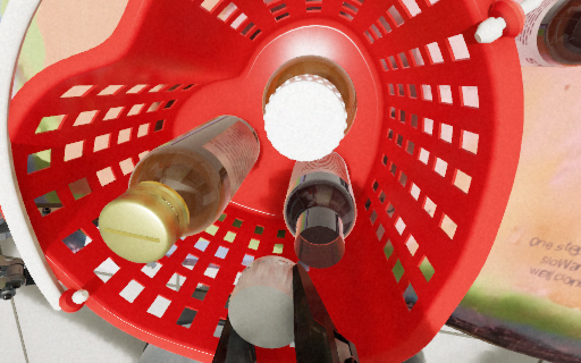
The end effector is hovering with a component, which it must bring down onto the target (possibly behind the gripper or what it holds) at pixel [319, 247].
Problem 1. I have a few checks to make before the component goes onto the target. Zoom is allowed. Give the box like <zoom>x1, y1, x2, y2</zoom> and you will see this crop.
<zoom>210, 150, 410, 350</zoom>
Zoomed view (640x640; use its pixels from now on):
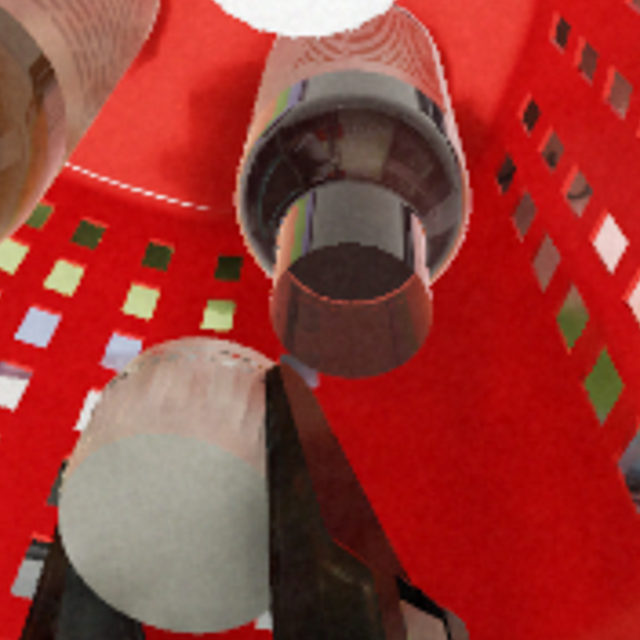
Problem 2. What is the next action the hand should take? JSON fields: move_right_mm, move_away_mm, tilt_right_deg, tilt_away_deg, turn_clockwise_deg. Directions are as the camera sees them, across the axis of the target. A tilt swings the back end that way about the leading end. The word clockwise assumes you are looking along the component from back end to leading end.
{"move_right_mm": 18.6, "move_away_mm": -13.4, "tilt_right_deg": 4, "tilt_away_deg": 4, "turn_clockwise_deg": 0}
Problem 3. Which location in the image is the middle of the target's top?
(350, 313)
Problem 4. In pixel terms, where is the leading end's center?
(210, 430)
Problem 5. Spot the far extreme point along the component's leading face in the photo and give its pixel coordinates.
(202, 517)
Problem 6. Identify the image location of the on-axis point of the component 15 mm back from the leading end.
(186, 503)
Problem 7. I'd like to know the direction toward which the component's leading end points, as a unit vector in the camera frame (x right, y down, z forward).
[0.16, -0.30, 0.94]
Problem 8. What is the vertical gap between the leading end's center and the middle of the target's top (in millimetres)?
14
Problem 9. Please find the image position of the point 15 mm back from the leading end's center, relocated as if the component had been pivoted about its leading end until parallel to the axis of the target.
(193, 511)
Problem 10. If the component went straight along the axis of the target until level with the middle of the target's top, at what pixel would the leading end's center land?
(223, 368)
